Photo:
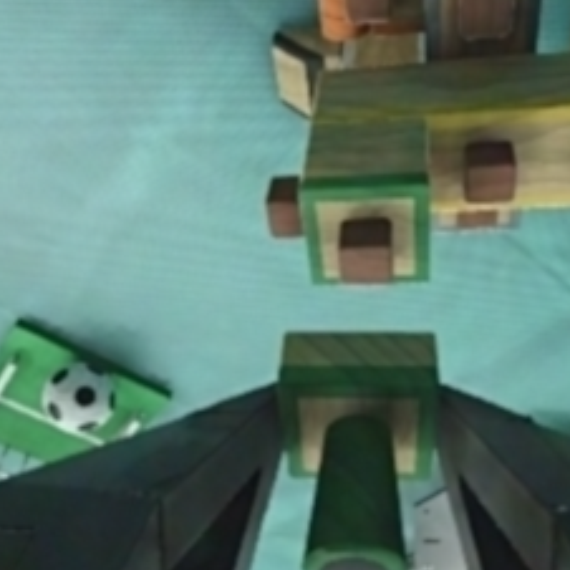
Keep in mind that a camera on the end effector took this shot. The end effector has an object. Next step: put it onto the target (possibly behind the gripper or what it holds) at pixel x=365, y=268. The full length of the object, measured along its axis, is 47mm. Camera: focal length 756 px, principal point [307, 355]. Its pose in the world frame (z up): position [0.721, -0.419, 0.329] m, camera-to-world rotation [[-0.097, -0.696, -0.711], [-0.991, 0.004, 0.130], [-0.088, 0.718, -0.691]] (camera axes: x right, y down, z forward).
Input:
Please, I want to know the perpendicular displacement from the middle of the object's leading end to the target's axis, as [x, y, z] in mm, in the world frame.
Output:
[6.2, -0.4, 0.0]

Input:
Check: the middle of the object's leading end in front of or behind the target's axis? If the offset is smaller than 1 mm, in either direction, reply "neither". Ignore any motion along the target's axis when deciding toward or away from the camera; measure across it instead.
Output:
behind

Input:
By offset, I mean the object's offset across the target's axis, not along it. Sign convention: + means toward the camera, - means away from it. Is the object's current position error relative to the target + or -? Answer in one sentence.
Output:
The error is -.

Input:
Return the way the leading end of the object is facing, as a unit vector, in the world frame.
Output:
[-0.02, 0.02, -1.00]

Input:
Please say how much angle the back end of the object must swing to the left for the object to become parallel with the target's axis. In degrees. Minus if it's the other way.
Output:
1

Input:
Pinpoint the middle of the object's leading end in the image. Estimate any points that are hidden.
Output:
[360, 380]

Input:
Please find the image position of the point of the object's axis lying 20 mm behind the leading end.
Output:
[357, 453]

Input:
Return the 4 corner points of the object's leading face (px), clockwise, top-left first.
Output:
[282, 327], [437, 328], [428, 427], [293, 425]

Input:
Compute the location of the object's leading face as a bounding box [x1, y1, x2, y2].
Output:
[282, 327, 437, 427]

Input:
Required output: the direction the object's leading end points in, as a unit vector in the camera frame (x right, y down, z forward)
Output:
[0.07, -0.71, 0.71]

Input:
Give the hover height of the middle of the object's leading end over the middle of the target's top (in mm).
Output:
30.8 mm

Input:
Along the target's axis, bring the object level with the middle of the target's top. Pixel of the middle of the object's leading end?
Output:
[364, 288]

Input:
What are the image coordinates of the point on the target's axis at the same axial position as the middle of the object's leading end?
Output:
[360, 360]
